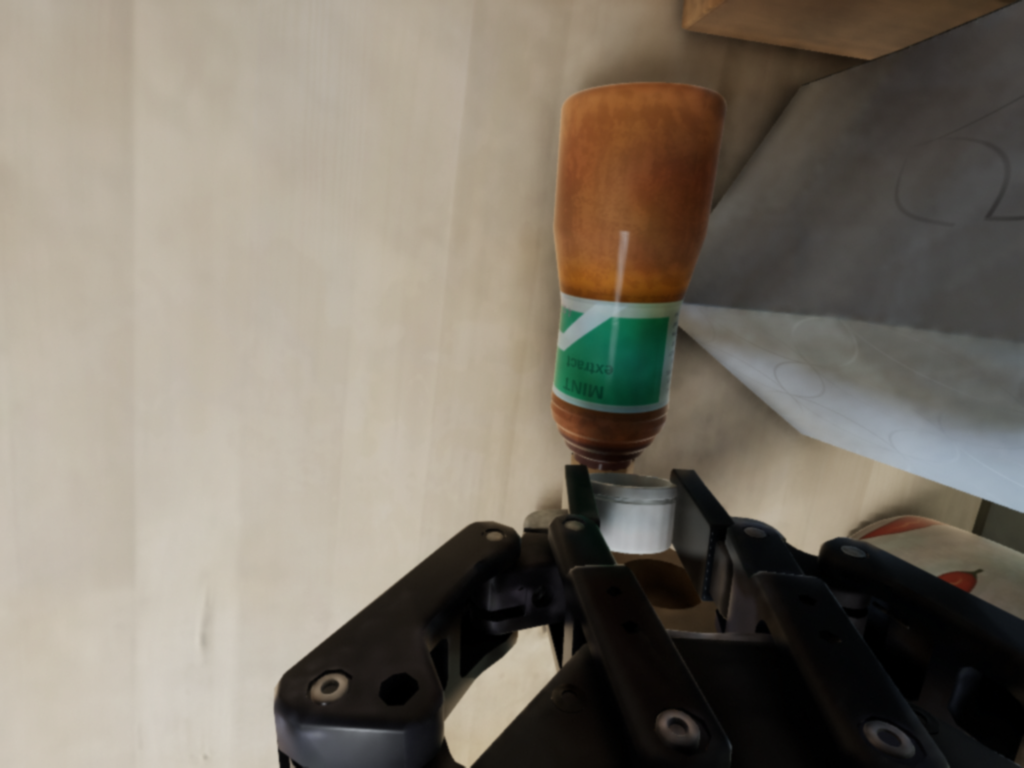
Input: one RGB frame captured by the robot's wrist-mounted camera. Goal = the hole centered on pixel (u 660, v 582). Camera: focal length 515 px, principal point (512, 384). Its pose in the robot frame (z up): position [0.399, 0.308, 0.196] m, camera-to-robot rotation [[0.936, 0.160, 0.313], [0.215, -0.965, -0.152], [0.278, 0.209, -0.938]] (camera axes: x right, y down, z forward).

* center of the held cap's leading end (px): (625, 542)
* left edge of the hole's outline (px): (616, 572)
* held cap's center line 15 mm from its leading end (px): (627, 494)
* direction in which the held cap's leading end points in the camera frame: [-0.05, 1.00, -0.03]
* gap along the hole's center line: 23 mm
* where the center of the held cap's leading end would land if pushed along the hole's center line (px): (618, 607)
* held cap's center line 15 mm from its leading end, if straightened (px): (629, 497)
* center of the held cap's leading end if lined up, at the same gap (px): (667, 522)

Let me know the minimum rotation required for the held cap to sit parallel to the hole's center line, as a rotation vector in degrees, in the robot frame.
[13, 2, 4]

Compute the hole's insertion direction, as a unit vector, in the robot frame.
[0.17, -0.99, 0.00]

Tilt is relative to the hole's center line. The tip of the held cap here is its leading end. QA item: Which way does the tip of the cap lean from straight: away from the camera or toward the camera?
The tip leans 13° toward the camera.

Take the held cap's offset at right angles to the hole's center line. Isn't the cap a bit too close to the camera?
Yes

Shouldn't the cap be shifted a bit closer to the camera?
No

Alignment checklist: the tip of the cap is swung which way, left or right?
right

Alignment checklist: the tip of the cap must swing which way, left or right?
left

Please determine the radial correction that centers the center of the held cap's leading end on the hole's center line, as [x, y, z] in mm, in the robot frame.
[21.1, 3.7, -9.8]

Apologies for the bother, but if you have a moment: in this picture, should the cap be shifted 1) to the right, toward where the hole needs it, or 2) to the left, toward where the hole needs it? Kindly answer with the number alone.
1

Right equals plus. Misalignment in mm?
-12 mm
